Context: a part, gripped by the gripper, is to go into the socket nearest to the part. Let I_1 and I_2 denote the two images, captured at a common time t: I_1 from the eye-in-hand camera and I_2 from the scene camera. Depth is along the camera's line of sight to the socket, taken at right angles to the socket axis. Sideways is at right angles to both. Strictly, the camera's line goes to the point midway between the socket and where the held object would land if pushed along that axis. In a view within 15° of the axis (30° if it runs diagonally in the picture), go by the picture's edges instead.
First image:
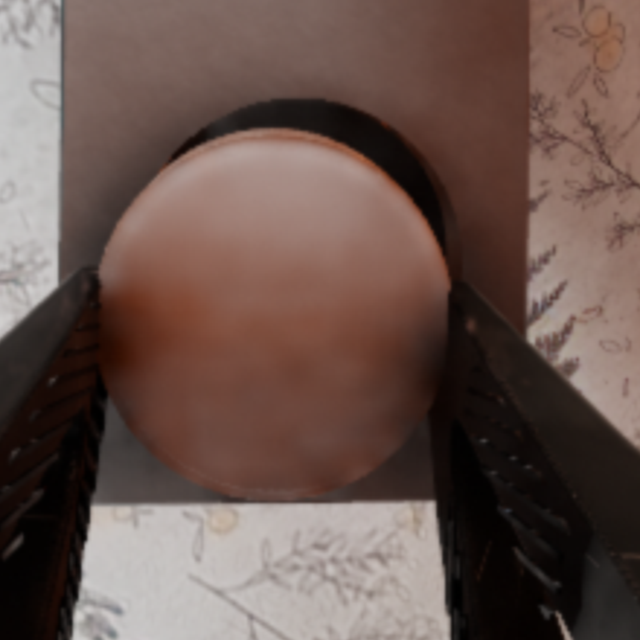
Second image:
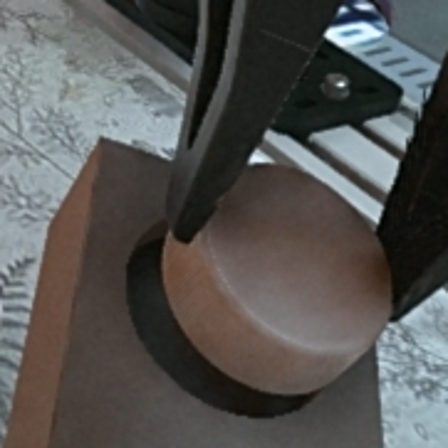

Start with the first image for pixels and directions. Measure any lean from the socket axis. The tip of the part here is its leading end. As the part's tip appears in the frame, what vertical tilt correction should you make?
Tip tilted up
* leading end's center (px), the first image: (272, 291)
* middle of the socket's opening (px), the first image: (298, 264)
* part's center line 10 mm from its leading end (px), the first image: (273, 309)
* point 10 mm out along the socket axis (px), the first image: (304, 282)
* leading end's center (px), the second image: (260, 290)
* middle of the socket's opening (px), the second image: (232, 307)
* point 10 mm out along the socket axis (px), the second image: (257, 279)
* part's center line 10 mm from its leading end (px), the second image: (287, 263)
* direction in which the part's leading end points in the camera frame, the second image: [-0.37, 0.61, 0.70]
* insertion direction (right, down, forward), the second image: [-0.35, 0.65, 0.67]
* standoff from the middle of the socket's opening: 4.4 mm
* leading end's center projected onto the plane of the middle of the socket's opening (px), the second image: (249, 302)
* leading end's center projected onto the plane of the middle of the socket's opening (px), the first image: (271, 282)
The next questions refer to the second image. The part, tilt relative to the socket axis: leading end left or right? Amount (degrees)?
left, 3°
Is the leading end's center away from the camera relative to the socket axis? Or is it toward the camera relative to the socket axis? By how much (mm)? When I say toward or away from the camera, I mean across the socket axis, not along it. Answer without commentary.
away, 3.8 mm
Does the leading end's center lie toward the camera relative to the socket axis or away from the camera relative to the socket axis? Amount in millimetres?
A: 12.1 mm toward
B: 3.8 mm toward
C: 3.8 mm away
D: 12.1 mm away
C
